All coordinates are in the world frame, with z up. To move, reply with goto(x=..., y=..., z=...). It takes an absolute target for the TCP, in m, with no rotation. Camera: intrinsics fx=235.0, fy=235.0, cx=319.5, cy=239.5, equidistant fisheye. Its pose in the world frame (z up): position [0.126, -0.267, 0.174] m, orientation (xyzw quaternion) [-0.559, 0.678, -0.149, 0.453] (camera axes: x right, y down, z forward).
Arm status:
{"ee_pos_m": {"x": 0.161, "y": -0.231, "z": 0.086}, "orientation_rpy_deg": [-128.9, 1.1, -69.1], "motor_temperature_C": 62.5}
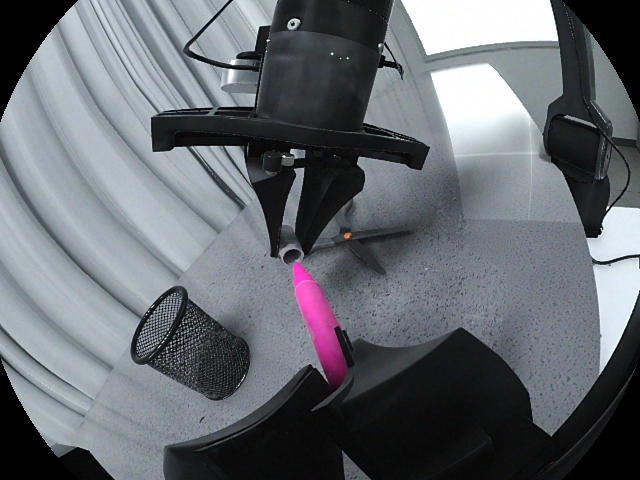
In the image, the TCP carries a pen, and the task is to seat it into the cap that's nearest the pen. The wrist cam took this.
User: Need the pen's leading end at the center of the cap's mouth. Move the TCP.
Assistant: goto(x=0.165, y=-0.230, z=0.088)
